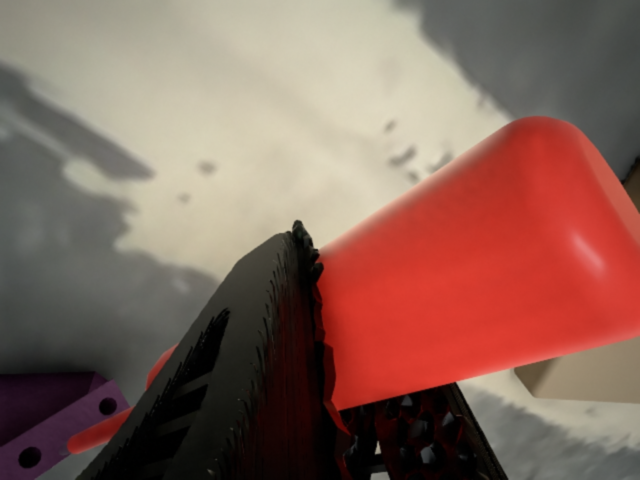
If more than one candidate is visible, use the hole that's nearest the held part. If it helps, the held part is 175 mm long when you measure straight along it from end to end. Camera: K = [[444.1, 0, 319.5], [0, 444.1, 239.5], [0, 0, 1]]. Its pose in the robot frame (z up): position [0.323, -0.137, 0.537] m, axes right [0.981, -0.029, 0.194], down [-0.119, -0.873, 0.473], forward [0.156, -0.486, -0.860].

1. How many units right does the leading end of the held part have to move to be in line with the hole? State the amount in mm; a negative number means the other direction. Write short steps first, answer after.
Leading end at [63, 450], hole at [30, 457]
Gap along the axis ≈ 23.5 mm
Pushed straight in, it lands at [45, 458]
Its miss has a component of 15.0 px right
Scale that way ≈ 3.0 px/mm
Offset = 15.0 / 3.0 = 5.0 mm
Final answer: -5.0
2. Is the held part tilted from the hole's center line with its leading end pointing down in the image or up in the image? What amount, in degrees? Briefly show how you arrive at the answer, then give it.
Leading end at [63, 450]
50 mm back along its center line: [121, 424]
If it were straight, that would be at [116, 425]
The difference has a component of 1.4 px up in the image
At about 4.05 px/mm, that's 1.4 / 4.05 = 0.3 mm
Its rear end leans asin(0.3 / 50) = 0° that way
Final answer: 0 degrees
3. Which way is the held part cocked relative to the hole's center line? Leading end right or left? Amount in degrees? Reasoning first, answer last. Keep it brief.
Leading end at [63, 450]
50 mm back along its center line: [121, 424]
If it were straight, that would be at [116, 425]
The difference has a component of 4.1 px right
At about 3.76 px/mm, that's 4.1 / 3.76 = 1.1 mm
Its rear end leans asin(1.1 / 50) = 1° that way, so its leading end points left
Final answer: left, 1 degree
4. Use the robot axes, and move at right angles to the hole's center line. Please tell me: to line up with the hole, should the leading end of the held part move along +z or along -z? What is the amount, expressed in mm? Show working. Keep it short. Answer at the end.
Move right ≈ -5.0 mm, along [0.79, -0.60, -0.14]
Move down in the image ≈ 0.2 mm, along [-0.19, -0.45, 0.88]
z: -5.0 × -0.14 + 0.2 × 0.88 = 0.9 mm
Final answer: +z, 0.9 mm
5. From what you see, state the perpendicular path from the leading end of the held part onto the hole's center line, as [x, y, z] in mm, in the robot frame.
[-4.0, 3.0, 0.8]
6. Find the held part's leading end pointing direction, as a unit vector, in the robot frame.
[-0.61, -0.65, -0.45]
